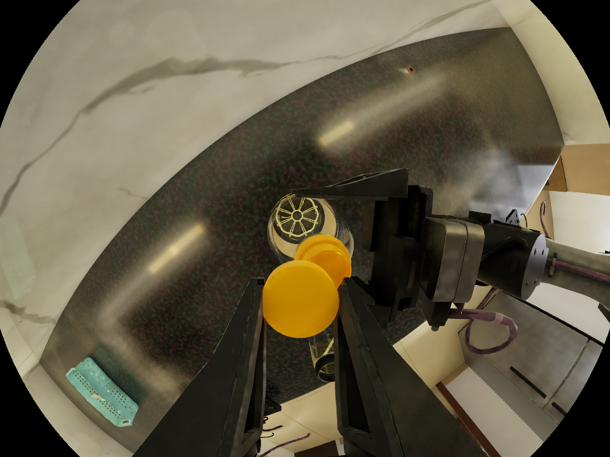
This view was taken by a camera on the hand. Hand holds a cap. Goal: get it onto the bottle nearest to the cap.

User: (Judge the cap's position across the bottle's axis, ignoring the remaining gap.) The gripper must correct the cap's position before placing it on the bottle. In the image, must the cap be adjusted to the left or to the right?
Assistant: To the right
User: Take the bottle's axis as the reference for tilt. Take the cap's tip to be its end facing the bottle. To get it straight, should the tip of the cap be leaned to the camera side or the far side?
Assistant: Lean it 10° to the camera side.
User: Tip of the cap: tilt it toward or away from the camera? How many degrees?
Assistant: Toward, 10°
